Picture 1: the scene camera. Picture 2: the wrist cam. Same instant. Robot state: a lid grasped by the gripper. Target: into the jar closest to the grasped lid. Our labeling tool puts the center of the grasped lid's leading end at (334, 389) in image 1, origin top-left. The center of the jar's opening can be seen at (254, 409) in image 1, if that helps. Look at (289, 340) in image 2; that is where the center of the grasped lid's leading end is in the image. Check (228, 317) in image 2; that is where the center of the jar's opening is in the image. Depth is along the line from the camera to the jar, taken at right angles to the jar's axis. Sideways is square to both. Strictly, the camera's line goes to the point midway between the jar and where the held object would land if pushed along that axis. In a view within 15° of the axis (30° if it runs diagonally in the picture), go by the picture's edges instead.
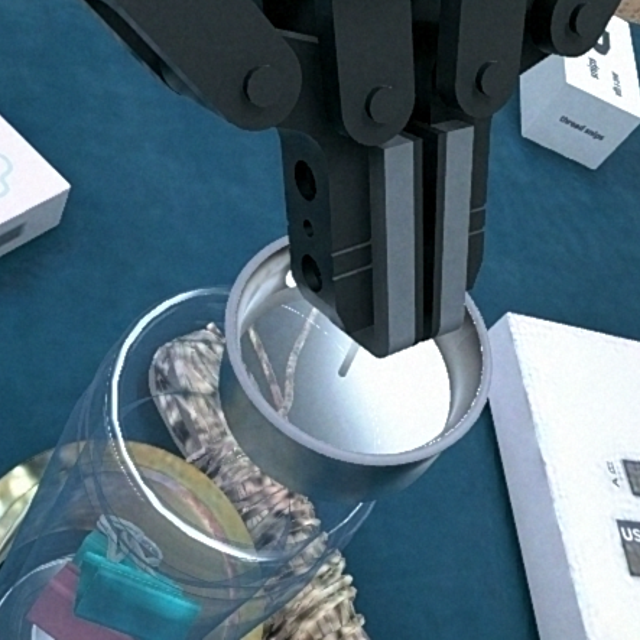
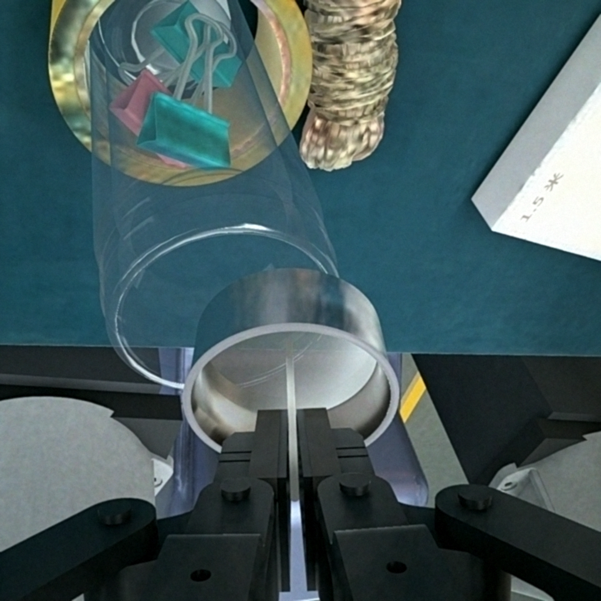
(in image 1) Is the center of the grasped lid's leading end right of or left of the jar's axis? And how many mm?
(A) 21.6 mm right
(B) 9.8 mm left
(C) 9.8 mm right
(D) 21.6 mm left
C

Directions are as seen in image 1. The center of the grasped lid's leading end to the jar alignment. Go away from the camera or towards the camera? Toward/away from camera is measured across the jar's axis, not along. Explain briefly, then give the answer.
Image 1: leading end at (334, 389), jar at (254, 409)
Image 2: leading end at (289, 340), jar at (228, 317)
Let g be the gap along the axis, d the offset away from image 1's camera, and s the offset to the right in image 1
s ≈ 9.8 mm
In image 1 it looks 13.2 mm out along the axis: 0.56 g + 0.83 d - 0.04 s = 13.2
In image 2 it looks 8.9 mm out along the axis: 0.72 g - 0.28 d + 0.64 s = 8.9
Solving: g = 7.9 mm, d = 11.0 mm
So: towards

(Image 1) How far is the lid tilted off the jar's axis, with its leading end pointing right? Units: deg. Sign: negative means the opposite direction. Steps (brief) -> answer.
Leading end at (334, 389)
10 mm back along its center line: (346, 365)
If it were straight, that would be at (355, 365)
The difference has a component of 7.8 px left
At about 5.19 px/mm, that's 7.8 / 5.19 = 1.5 mm
Its back end leans asin(1.5 / 10) = 9° that way, so its leading end points right
So: 9

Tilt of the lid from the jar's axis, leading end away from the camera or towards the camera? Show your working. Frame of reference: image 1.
If it were straight, the lid would be seen about 39° from end-on
It's seen about 32° from end-on
Its back end leans 39 - 32 = 7° towards the camera, so its leading end points away from the camera
So: away
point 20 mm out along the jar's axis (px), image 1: (292, 361)
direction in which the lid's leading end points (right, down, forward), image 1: [-0.19, 0.63, 0.76]
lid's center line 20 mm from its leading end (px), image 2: (291, 398)
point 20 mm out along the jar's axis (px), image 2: (241, 376)
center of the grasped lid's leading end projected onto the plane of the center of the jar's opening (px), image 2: (282, 318)
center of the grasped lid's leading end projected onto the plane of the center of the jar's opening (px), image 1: (318, 407)

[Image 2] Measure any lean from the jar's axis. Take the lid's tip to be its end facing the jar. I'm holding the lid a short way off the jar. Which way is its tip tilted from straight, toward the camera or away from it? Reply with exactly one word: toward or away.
away

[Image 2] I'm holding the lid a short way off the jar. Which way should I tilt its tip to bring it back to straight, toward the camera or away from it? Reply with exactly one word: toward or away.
toward
